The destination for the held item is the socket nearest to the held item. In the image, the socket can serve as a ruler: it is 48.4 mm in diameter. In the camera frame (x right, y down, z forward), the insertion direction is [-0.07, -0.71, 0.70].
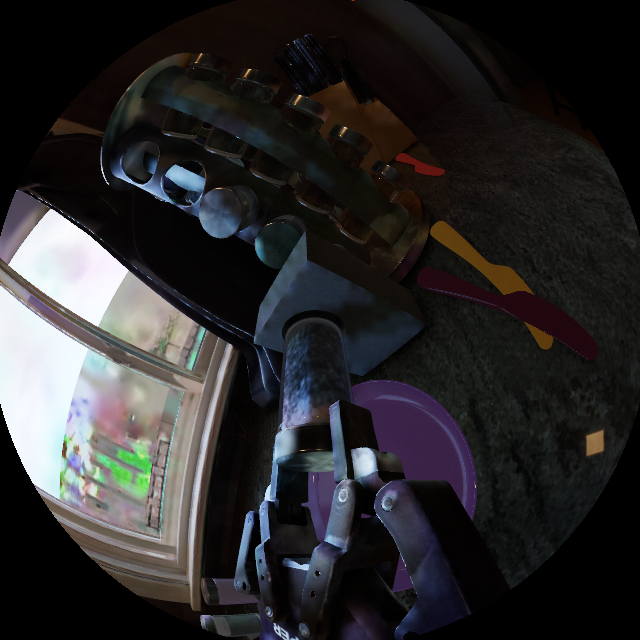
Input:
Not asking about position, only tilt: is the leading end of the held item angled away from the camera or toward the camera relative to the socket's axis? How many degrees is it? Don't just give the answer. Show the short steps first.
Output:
Leading end at (313, 337)
50 mm back along its center line: (316, 395)
If it were straight, that would be at (317, 399)
The difference has a component of 3.6 px toward the camera
At about 0.69 px/mm, that's 3.6 / 0.69 = 5.2 mm
Its back end leans asin(5.2 / 50) = 6° that way, so its leading end points away from the camera
Answer: away, 6 deg
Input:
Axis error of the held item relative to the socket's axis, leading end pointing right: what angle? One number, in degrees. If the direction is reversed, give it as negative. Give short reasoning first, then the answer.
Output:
Leading end at (313, 337)
50 mm back along its center line: (316, 395)
If it were straight, that would be at (317, 399)
The difference has a component of 1.4 px left
At about 1.66 px/mm, that's 1.4 / 1.66 = 0.8 mm
Its back end leans asin(0.8 / 50) = 1° that way, so its leading end points right
Answer: 1
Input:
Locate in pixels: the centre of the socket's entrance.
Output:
(314, 333)
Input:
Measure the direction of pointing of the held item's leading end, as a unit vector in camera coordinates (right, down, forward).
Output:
[-0.05, -0.63, 0.77]
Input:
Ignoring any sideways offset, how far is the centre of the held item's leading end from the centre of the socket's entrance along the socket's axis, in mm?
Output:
4.3 mm
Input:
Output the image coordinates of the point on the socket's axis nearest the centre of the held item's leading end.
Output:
(314, 337)
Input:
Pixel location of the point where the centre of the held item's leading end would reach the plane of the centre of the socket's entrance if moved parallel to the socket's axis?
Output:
(313, 333)
